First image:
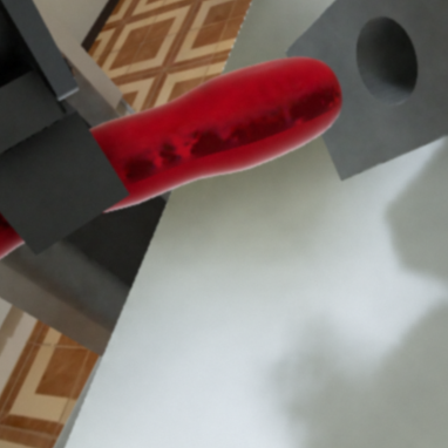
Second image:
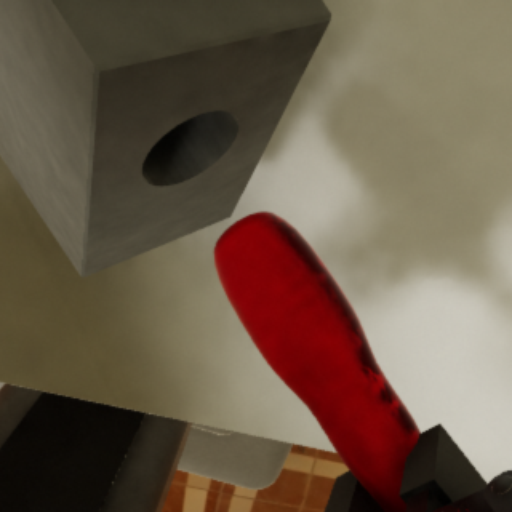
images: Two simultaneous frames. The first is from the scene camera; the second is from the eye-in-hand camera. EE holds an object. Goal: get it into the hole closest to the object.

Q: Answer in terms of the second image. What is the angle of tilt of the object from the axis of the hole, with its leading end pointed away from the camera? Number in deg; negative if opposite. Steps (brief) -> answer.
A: If it were straight, the object would be seen about 73° from end-on
It's seen about 74° from end-on
Its tail end leans 74 - 73 = 1° farther from the camera, so its leading end points closer to the camera
=> -1
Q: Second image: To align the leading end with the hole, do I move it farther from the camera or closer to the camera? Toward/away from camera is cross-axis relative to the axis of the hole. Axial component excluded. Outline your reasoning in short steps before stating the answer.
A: The second image: leading end at x=238, y=225, hole at x=191, y=150
The first image: leading end at x=329, y=88, hole at x=385, y=62
Let g be the gap along the axis, d the offset away from the second image's camera, and s the offset to the right in the second image
s ≈ -0.3 mm
In the second image it looks 14.9 mm out along the axis: 0.91 g + 0.42 d = 14.9
In the first image it looks 1.6 mm across the axis (down is positive): 0.67 d + 0.74 s = 1.6
Solving: g = 15.1 mm, d = 2.7 mm
=> Closer
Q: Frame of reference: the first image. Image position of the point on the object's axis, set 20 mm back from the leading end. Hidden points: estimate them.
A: x=253, y=115
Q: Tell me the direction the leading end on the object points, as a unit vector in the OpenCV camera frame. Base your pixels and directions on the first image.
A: [0.83, -0.37, 0.41]
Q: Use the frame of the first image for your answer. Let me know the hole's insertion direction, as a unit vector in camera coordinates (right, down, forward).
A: [0.83, -0.36, 0.43]
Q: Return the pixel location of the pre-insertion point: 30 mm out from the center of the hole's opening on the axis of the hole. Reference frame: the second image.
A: x=281, y=287
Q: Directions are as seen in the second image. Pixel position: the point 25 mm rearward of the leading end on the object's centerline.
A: x=310, y=335
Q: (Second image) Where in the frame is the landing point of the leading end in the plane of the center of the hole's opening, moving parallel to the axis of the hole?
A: x=194, y=157
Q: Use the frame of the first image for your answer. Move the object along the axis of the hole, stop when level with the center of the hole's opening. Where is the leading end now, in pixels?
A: x=381, y=70
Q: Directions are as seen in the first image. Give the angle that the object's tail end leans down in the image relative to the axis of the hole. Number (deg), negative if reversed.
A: +1
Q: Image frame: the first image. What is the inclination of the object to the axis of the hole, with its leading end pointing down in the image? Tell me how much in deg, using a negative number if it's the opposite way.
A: -1
